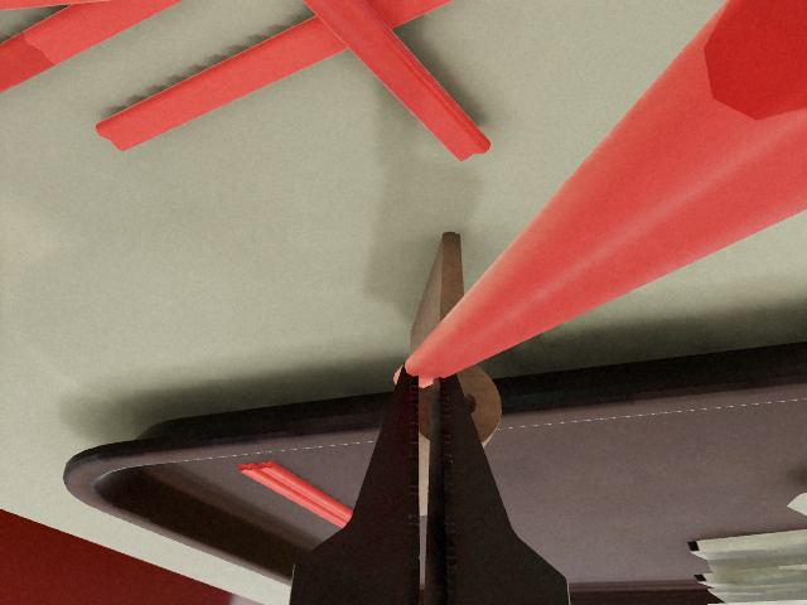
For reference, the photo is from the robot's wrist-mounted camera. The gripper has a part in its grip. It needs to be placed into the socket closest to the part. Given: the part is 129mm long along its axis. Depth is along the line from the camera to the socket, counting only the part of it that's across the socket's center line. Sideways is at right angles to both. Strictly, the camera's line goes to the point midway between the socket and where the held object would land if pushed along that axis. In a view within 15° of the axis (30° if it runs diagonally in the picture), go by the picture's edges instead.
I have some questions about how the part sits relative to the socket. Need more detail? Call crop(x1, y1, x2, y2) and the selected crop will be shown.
crop(330, 250, 530, 450)
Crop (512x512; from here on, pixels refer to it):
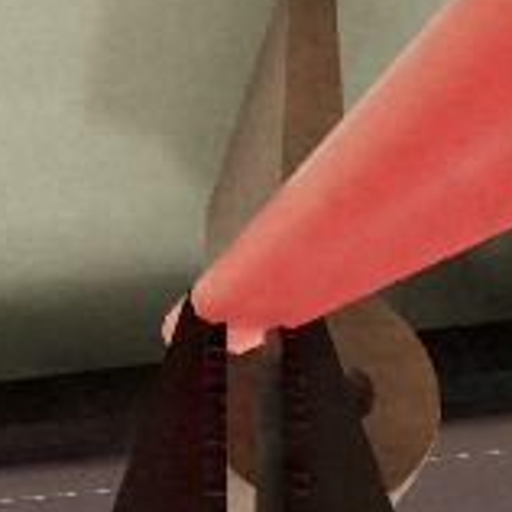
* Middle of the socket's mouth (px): [317, 390]
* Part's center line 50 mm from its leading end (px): [290, 274]
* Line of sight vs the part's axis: 5 deg
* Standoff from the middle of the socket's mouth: 1.5 mm
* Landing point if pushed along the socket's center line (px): [206, 340]
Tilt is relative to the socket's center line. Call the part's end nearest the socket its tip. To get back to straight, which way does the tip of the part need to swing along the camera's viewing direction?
Toward the camera
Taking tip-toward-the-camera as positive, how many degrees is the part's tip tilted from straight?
-21 degrees
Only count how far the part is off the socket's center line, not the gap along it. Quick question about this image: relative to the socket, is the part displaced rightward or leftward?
It's displaced leftward.
